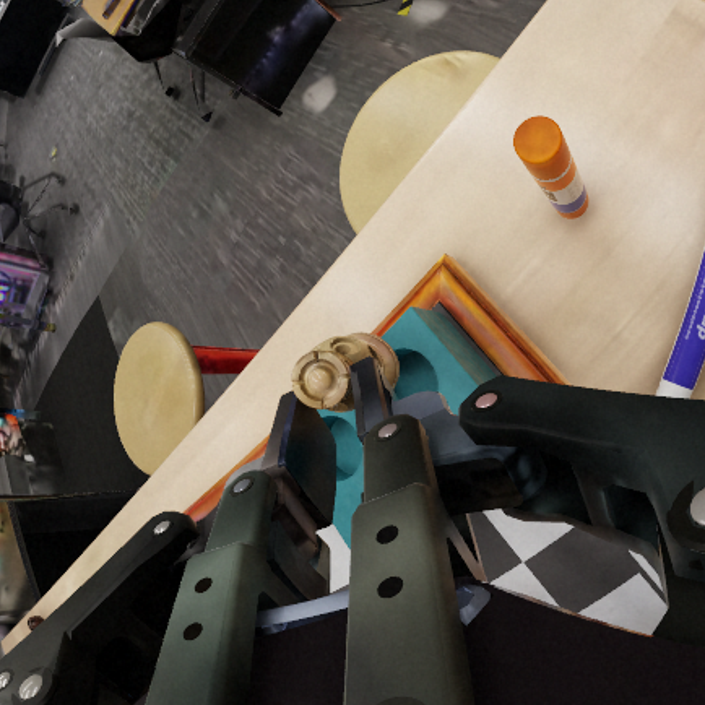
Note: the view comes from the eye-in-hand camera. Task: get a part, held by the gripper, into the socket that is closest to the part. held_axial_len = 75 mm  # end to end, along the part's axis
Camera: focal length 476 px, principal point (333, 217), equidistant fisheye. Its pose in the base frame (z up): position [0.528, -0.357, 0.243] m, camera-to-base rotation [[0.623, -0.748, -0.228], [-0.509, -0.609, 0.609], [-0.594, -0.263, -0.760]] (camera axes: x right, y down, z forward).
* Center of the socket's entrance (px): (403, 385)
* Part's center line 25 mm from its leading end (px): (351, 371)
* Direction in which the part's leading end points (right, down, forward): [0.21, 0.28, 0.94]
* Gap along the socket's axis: 21.7 mm
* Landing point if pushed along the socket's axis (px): (388, 369)

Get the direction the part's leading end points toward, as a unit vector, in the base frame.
[-0.29, 0.29, -0.91]

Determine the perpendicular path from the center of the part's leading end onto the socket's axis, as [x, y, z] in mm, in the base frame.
[1.0, -10.4, 0.0]

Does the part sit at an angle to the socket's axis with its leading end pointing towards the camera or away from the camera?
Away

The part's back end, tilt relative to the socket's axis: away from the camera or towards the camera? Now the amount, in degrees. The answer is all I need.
24 deg towards

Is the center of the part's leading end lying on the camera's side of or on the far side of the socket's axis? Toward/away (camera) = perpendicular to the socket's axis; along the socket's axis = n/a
Far side

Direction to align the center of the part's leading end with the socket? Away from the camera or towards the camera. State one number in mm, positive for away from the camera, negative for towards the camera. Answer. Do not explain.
-7.3

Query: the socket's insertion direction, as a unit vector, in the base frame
[0.00, 0.00, -1.00]

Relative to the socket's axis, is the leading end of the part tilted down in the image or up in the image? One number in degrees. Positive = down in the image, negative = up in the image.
-2

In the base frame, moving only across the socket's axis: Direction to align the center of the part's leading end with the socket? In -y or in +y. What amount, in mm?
10.4 mm -y

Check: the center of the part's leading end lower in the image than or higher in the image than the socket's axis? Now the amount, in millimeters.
7.4 mm higher

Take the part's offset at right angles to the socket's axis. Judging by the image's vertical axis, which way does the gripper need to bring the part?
Down
